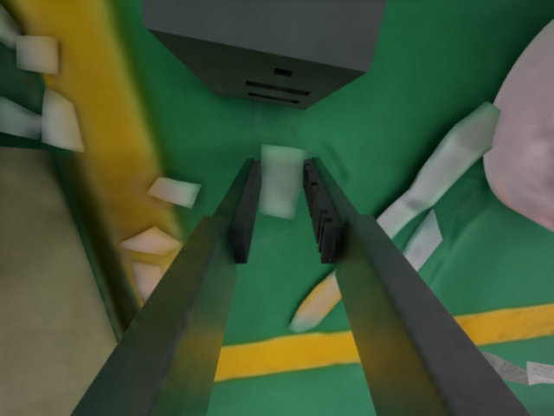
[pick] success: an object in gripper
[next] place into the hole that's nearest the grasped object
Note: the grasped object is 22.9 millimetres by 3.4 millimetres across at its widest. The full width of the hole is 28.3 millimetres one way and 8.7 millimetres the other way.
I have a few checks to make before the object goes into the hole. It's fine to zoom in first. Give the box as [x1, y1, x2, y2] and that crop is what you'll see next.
[180, 40, 390, 250]
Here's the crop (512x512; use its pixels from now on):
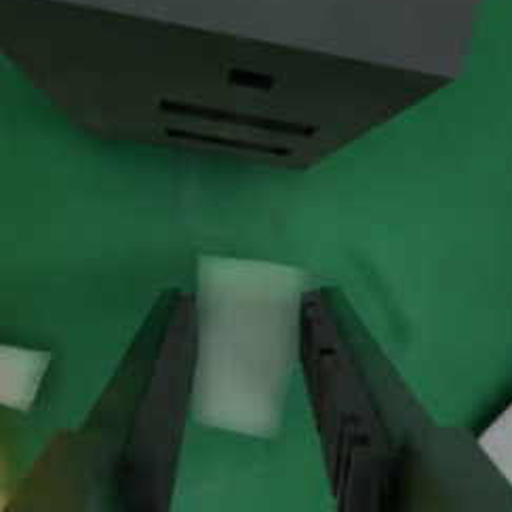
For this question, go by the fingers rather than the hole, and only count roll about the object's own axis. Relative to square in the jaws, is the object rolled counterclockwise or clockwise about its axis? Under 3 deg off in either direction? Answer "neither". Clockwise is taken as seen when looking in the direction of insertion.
Counterclockwise
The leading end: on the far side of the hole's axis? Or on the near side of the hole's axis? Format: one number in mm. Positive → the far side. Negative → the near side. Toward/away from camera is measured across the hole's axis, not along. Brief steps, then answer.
Leading end at [257, 261], hole at [237, 119]
Gap along the axis ≈ 23.4 mm
Pushed straight in, it lands at [277, 124]
Its miss has a component of 0.5 px to the near side
Scale that way ≈ 1.33 px/mm
Offset = 0.5 / 1.33 = 0.4 mm
So: -0.4
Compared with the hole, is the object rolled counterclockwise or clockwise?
Counterclockwise
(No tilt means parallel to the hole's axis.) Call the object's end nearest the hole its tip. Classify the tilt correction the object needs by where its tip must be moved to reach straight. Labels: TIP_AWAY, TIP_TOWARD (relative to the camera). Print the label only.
TIP_TOWARD
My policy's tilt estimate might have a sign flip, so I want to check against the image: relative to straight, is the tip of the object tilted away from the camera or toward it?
The tip is tilted away from the camera.
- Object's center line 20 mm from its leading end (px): [242, 363]
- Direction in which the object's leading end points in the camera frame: [0.14, -0.96, -0.25]
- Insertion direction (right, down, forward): [0.14, -0.94, -0.32]
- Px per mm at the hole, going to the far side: 1.4
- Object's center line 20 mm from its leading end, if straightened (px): [243, 362]
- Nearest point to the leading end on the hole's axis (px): [220, 255]
